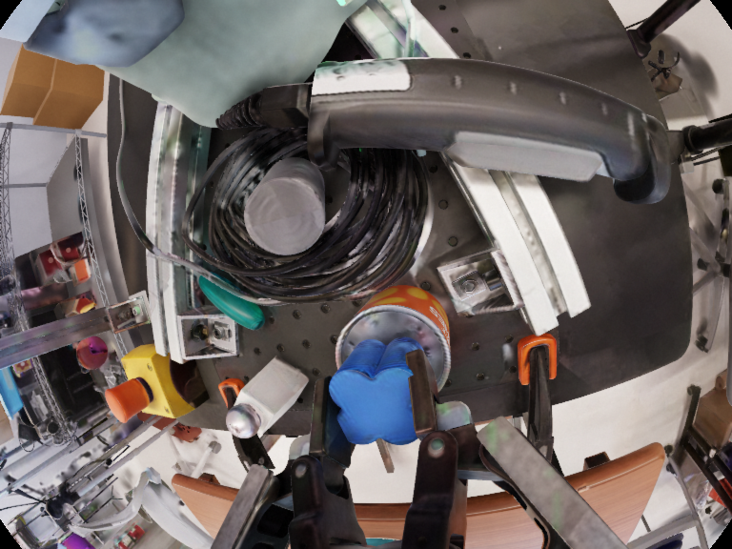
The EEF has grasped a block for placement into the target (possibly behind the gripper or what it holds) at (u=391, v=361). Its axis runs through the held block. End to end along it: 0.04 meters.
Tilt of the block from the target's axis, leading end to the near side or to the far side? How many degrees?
Far side, 5 degrees
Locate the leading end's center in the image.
(389, 371)
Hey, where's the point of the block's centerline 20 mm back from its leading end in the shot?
(383, 388)
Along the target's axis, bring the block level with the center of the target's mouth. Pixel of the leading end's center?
(392, 363)
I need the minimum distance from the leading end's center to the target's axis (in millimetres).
1 mm
